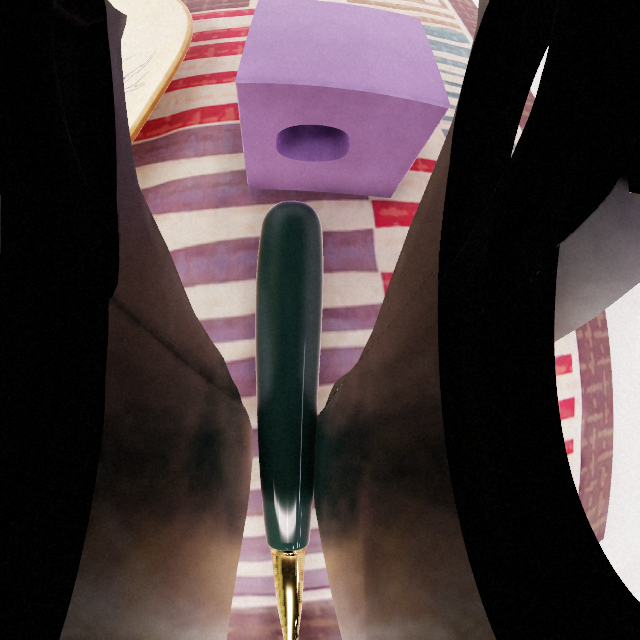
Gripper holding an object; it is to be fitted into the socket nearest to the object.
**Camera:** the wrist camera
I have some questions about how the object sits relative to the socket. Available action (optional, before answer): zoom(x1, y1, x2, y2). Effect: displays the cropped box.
zoom(90, 60, 460, 430)
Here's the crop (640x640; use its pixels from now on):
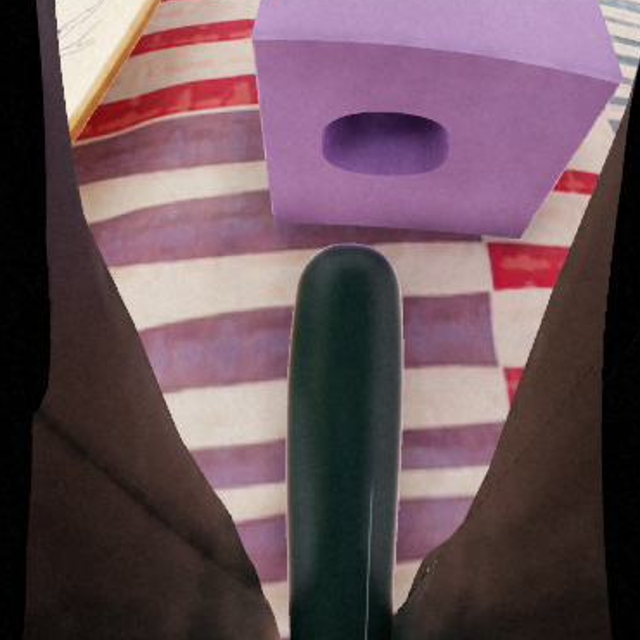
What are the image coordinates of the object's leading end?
(350, 249)
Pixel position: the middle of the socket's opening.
(385, 145)
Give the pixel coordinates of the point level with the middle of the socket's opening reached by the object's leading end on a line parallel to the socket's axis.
(355, 146)
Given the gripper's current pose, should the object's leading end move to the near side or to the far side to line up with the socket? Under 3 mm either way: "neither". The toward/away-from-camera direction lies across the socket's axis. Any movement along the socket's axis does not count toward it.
neither
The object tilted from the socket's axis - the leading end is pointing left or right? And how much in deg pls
0°
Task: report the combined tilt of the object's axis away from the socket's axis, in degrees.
0
